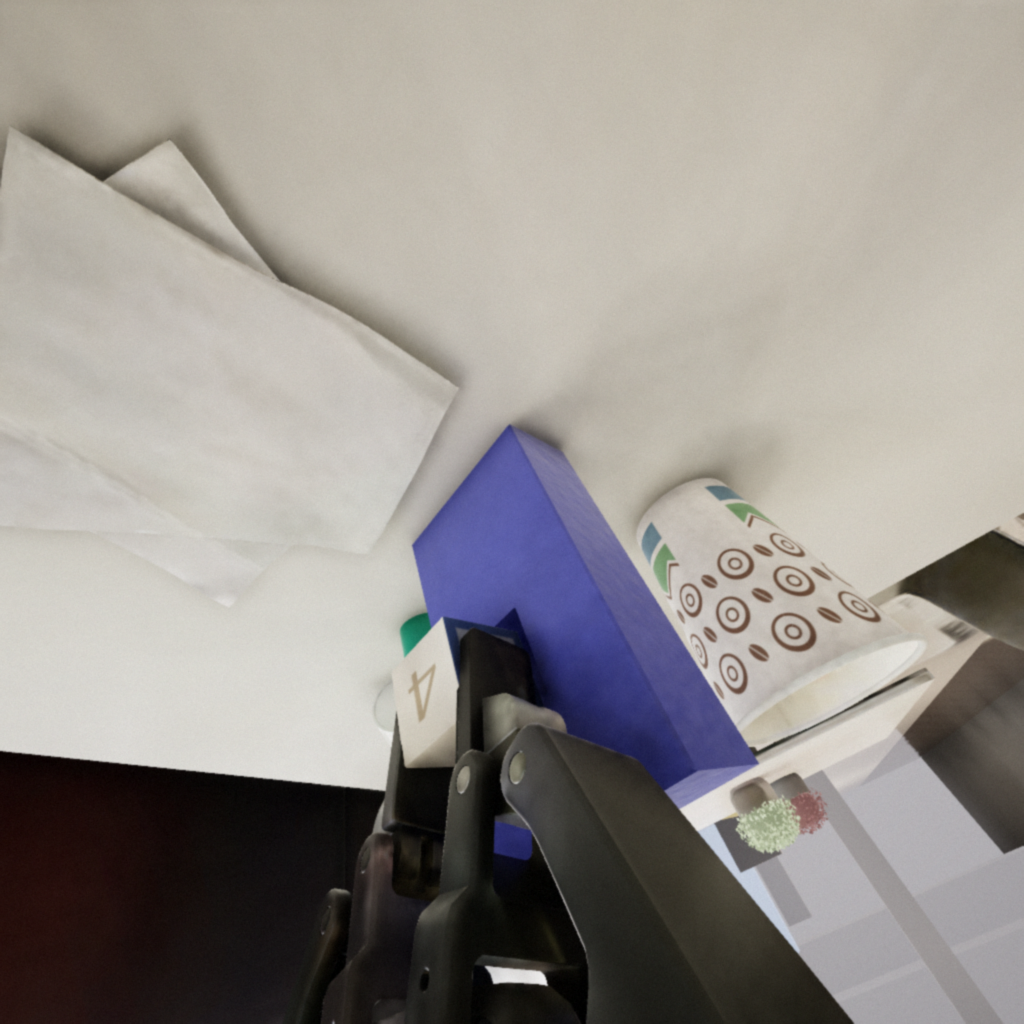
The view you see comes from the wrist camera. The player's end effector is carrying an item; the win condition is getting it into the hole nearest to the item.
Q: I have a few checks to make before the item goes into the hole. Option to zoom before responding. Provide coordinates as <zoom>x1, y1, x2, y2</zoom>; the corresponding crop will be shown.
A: <zoom>320, 570, 620, 870</zoom>
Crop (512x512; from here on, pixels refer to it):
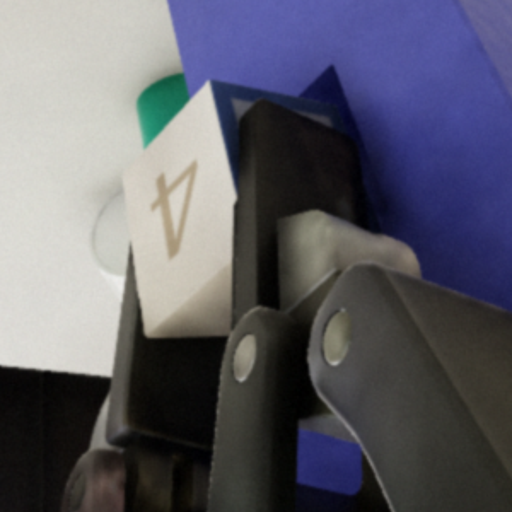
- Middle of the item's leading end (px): (312, 217)
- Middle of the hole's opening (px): (308, 177)
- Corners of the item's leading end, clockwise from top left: (249, 188), (337, 103), (391, 252), (286, 337)
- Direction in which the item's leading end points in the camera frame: [0.74, 0.30, 0.60]
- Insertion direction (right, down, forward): [0.73, 0.28, 0.62]

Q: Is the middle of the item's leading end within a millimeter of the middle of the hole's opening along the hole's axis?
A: Yes
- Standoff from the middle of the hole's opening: 0.9 mm
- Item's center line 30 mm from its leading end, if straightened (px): (177, 209)
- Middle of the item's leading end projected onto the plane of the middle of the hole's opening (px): (316, 217)

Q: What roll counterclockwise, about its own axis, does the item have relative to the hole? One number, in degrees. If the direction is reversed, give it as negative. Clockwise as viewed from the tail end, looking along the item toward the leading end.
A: 1

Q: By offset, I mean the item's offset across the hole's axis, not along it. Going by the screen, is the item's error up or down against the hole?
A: The error is down on the screen.

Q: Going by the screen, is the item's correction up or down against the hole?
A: The correction is up on the screen.

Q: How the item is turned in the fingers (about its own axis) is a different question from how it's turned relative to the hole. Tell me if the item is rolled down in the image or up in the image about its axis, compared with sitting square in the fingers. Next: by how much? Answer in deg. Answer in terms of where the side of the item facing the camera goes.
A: 0°

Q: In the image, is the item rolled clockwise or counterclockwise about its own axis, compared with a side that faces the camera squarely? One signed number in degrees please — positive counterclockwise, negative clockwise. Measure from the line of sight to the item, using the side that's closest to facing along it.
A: 33

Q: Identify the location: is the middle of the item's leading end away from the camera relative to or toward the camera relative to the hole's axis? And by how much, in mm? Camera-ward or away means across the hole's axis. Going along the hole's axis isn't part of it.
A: Toward, 3.1 mm

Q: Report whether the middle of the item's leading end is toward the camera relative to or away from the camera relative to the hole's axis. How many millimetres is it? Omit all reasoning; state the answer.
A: Toward, 3.1 mm

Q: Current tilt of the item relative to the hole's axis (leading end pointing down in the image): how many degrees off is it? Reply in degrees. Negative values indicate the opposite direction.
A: 2

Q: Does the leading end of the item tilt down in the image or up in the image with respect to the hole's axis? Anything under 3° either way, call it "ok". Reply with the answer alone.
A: ok
